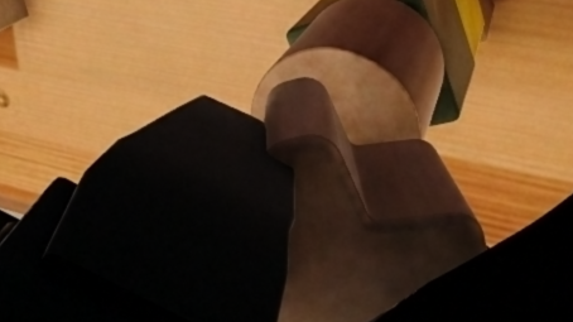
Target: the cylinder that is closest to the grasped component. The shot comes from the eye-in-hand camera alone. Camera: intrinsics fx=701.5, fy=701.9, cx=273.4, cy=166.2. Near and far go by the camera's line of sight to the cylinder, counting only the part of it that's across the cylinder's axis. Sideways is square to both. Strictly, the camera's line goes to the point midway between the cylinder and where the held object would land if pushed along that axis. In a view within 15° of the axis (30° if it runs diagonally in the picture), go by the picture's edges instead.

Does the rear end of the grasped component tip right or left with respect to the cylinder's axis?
Right
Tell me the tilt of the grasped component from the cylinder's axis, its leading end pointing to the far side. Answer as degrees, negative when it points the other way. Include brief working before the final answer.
Leading end at [322, 190]
20 mm back along its center line: [331, 262]
If it were straight, that would be at [272, 281]
The difference has a component of 38.0 px to the near side
At about 6.8 px/mm, that's 38.0 / 6.8 = 5.6 mm
Its rear end leans asin(5.6 / 20) = 16° that way, so its leading end points to the far side
So: 16
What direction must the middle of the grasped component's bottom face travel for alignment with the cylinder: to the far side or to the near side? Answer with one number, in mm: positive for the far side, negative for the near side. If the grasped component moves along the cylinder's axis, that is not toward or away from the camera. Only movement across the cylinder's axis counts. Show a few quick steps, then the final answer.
Leading end at [322, 190], cylinder at [331, 132]
Gap along the axis ≈ 19.4 mm
Pushed straight on, it lands at [356, 128]
Its miss has a component of 16.2 px to the near side
Scale that way ≈ 5.47 px/mm
Offset = 16.2 / 5.47 = 3.0 mm
So: 3.0
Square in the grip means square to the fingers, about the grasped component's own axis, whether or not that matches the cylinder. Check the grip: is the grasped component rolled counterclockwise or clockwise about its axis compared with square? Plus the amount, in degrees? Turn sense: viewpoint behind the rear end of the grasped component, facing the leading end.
Counterclockwise, 1 degree
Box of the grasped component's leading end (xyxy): [194, 62, 455, 303]
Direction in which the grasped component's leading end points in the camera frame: [0.02, -0.36, 0.93]
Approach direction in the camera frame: [0.34, -0.48, 0.81]
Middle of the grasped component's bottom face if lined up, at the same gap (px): [293, 194]
